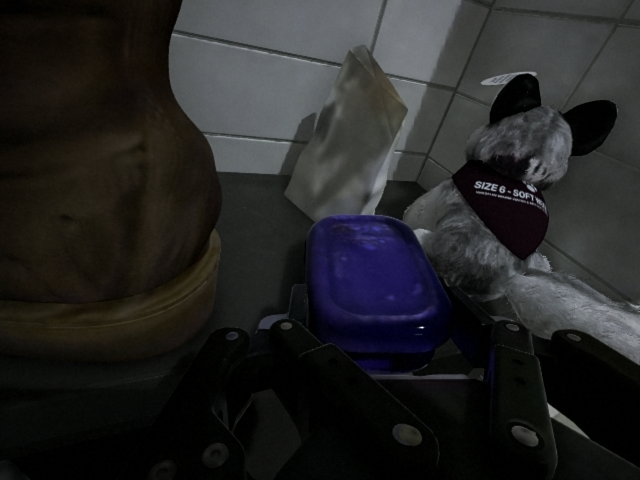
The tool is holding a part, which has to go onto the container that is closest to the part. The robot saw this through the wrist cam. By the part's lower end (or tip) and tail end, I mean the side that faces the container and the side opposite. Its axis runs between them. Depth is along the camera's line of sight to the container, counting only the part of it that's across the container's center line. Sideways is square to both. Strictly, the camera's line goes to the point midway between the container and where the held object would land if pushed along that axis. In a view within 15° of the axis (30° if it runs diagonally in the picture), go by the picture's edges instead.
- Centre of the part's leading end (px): (368, 272)
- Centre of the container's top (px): (362, 285)
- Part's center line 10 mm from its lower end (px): (370, 258)
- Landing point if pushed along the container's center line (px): (360, 290)
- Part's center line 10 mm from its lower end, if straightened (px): (373, 259)
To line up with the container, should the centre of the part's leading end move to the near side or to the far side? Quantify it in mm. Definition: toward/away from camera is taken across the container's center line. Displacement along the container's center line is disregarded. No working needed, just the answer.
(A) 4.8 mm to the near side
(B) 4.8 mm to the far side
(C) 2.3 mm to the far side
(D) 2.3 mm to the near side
B
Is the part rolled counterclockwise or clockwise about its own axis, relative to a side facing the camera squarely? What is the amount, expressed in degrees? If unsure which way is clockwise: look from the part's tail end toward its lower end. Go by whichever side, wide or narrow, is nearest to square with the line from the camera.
13° counterclockwise
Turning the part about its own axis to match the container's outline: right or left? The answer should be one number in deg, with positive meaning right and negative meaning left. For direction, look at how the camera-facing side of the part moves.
1
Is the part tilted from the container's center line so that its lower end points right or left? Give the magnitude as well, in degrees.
12° right
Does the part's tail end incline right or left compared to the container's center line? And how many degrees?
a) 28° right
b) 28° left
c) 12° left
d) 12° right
c
